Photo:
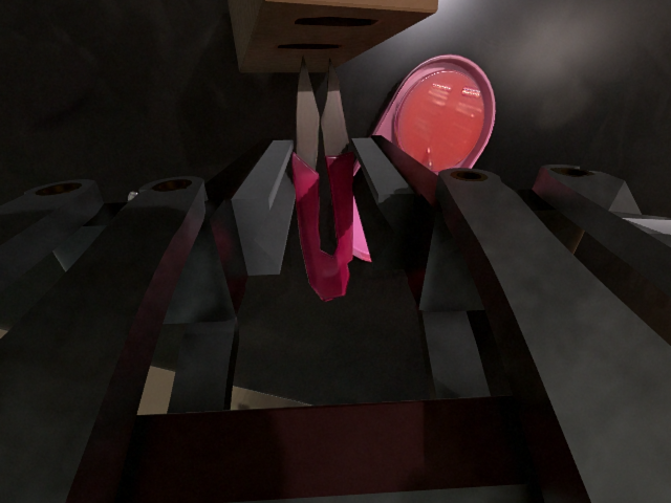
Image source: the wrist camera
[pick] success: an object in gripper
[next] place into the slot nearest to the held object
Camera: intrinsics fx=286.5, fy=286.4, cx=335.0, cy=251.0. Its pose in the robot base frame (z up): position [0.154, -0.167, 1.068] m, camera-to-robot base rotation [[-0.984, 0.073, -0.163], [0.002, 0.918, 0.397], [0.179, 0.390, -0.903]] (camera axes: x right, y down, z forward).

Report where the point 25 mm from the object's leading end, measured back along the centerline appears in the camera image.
[321, 134]
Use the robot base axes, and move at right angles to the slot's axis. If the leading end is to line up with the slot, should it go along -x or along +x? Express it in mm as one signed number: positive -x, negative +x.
-1.4
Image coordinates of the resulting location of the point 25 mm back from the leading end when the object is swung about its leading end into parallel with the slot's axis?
[321, 134]
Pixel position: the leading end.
[316, 55]
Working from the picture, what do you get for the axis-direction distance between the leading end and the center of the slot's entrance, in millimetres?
3.0 mm
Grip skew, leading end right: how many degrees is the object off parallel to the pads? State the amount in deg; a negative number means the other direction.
-1
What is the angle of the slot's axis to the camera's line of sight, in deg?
78°
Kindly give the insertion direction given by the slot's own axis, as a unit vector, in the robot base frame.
[0.05, -1.00, 0.00]
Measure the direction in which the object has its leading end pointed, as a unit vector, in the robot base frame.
[0.05, -1.00, -0.01]
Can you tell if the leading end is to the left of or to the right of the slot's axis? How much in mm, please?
Right, 1.7 mm
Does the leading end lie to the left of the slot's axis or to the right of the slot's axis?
Right
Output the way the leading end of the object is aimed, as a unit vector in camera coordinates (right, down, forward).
[-0.05, -0.92, -0.40]
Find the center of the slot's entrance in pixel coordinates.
[310, 46]
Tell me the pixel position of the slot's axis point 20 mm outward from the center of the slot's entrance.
[315, 111]
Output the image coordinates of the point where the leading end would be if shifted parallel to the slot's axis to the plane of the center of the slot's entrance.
[315, 44]
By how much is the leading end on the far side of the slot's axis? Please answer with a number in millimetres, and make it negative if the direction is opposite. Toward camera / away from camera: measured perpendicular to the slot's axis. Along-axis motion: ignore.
-2.3
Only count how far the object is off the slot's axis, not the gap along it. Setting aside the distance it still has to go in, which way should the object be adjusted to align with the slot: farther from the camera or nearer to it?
Farther
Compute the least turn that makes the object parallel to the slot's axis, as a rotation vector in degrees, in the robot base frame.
[0, 0, 0]
